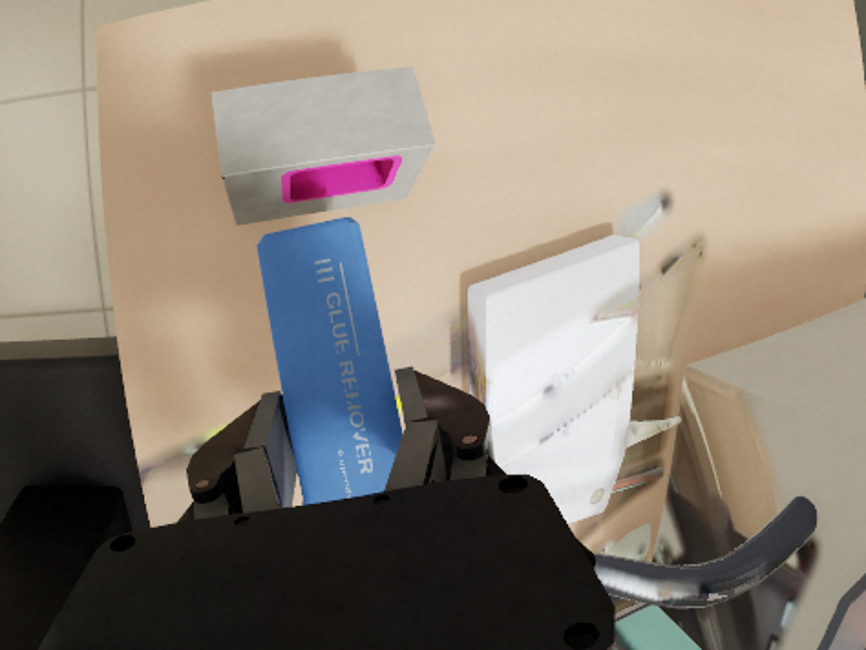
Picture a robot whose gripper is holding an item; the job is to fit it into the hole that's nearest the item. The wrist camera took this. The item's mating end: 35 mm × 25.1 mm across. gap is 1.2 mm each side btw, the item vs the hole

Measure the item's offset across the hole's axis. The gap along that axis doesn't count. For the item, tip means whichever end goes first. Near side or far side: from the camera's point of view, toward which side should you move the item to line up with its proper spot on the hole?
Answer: Far side
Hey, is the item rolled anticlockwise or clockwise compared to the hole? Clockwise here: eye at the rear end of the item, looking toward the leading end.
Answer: anticlockwise
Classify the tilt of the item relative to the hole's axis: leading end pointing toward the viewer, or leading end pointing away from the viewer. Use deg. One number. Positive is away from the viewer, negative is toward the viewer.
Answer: -1
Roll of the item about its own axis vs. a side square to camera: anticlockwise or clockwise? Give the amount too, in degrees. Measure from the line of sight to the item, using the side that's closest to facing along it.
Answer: 5 deg anticlockwise
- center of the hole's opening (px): (340, 180)
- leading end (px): (309, 233)
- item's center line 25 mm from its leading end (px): (323, 303)
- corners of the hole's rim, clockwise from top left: (289, 173), (395, 157), (384, 186), (290, 201)
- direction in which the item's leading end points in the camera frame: [-0.19, -0.95, 0.24]
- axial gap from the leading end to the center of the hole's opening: 19.2 mm
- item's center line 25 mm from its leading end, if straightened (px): (323, 303)
